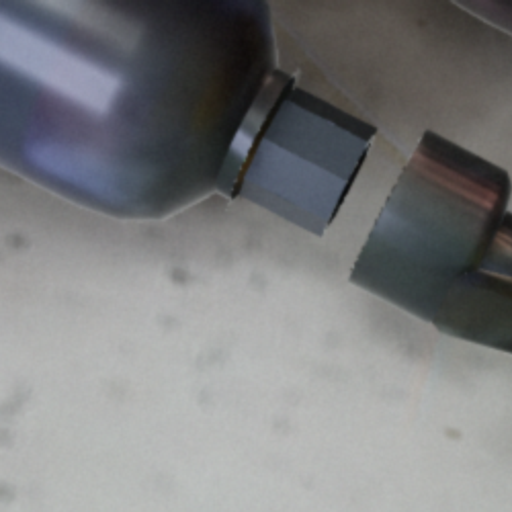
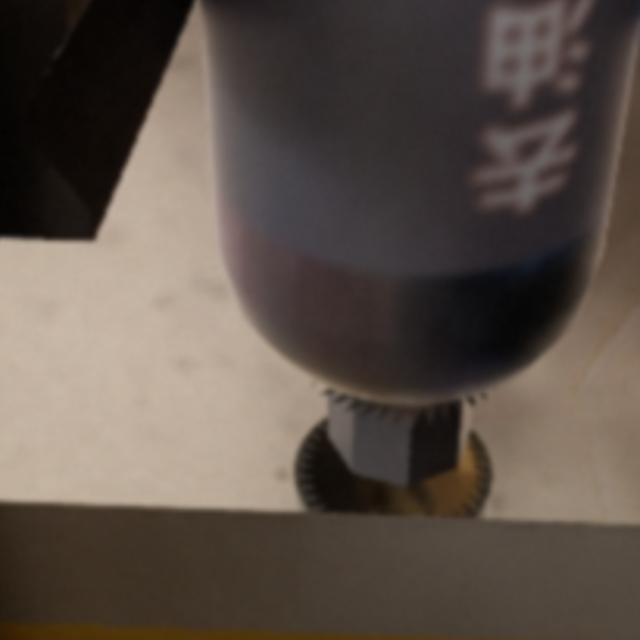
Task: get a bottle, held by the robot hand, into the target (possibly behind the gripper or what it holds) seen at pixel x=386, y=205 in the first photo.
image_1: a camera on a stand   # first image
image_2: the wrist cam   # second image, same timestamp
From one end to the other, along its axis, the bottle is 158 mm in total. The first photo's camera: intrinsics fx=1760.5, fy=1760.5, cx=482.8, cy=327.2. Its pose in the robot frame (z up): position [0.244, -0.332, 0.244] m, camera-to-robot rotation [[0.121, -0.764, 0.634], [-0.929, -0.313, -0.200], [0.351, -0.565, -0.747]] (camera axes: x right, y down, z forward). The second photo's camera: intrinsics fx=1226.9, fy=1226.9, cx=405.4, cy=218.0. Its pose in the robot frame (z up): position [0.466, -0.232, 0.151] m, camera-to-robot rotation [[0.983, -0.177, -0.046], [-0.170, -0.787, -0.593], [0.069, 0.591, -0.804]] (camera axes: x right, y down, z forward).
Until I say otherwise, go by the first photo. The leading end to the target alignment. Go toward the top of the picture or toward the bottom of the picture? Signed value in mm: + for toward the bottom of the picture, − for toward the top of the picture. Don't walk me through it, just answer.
0.4
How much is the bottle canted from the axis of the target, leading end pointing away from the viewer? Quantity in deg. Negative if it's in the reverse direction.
-1
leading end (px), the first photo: (349, 183)
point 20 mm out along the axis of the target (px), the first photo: (282, 150)
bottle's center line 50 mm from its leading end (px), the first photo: (86, 47)
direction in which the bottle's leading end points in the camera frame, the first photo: [0.89, 0.46, 0.05]
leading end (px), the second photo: (399, 432)
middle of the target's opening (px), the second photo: (393, 467)
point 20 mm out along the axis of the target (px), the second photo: (398, 369)
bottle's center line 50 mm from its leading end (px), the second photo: (413, 141)
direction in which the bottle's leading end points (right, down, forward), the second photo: [-0.04, 0.82, 0.58]
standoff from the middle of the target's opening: 7.3 mm
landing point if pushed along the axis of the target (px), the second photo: (398, 467)
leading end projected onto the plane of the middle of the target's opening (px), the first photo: (387, 203)
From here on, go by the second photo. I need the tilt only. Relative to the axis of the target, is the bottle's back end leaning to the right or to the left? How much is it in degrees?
0 degrees
